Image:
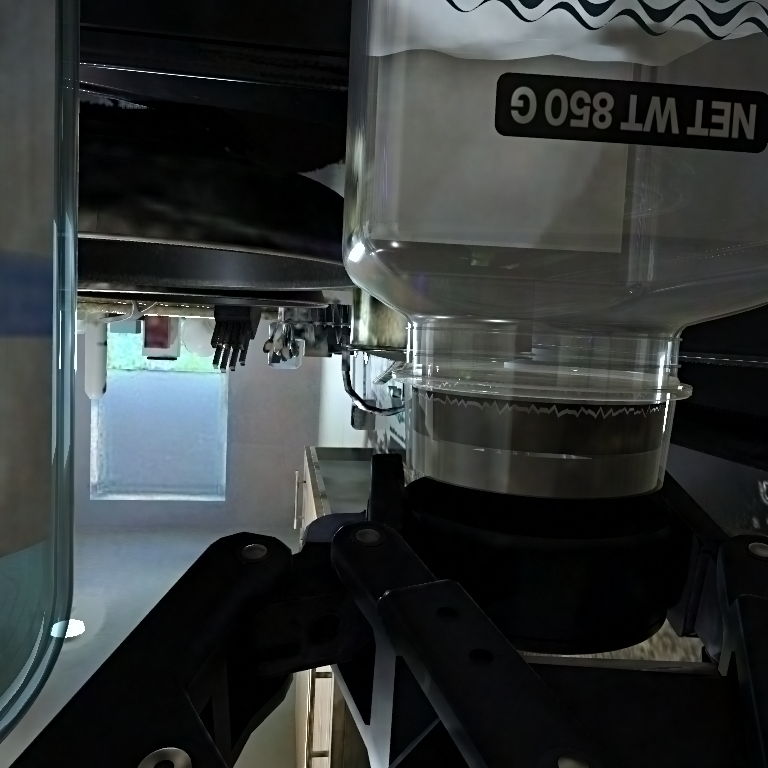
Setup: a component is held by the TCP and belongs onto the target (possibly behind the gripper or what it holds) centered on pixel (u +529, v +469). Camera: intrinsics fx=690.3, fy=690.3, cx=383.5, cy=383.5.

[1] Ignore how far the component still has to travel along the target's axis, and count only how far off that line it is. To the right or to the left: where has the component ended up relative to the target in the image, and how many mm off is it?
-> To the right, 0.8 mm
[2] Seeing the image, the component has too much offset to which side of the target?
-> The right
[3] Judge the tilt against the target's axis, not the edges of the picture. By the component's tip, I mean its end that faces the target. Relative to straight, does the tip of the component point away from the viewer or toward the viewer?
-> toward
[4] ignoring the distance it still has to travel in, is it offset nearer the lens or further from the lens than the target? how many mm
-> further from the lens, 7.8 mm
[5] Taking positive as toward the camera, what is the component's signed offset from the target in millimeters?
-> -7.8 mm
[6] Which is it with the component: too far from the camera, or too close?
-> Too far from the camera, 7.8 mm.
